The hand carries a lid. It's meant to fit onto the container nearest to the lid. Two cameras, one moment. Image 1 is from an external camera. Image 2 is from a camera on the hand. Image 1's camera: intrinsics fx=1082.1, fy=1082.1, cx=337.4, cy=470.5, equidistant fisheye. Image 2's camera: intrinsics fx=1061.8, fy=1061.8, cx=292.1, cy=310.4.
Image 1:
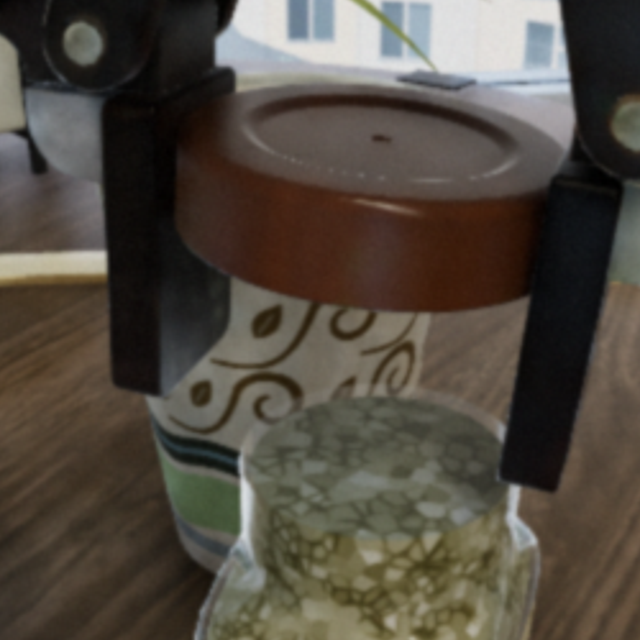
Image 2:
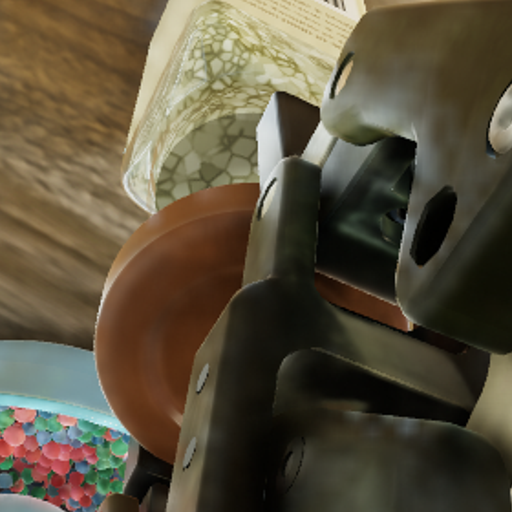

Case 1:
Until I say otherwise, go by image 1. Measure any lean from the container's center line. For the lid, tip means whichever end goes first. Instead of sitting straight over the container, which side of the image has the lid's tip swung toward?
Left
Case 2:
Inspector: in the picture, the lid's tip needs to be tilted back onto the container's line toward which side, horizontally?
Right
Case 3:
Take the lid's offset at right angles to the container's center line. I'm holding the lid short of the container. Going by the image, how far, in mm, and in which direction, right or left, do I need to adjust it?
2 mm, right
